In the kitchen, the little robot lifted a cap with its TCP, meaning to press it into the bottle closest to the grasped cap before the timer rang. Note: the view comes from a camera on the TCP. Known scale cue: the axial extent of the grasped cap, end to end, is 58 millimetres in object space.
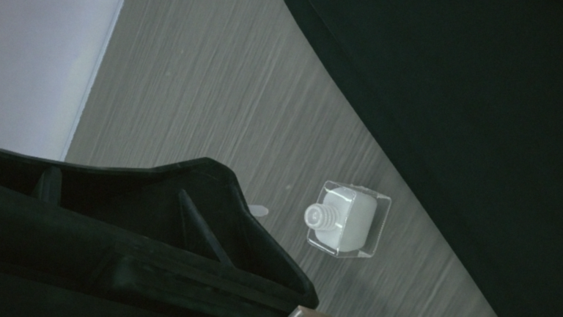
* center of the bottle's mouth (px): (312, 216)
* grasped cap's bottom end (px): (266, 211)
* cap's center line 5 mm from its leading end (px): (257, 210)
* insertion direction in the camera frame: [0.68, 0.14, 0.72]
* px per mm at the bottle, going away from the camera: 1.7
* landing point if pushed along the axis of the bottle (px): (317, 216)
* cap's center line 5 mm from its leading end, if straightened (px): (257, 210)
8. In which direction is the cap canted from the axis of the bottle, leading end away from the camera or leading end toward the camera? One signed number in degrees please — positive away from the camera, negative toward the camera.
+3
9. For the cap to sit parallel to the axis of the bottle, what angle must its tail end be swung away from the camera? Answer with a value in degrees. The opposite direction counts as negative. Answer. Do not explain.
+3
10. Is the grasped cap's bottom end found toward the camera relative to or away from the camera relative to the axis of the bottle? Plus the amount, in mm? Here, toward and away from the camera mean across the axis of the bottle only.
3.1 mm toward
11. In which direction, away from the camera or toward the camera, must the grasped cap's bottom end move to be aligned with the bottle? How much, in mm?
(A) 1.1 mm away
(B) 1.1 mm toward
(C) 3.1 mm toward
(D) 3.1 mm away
D
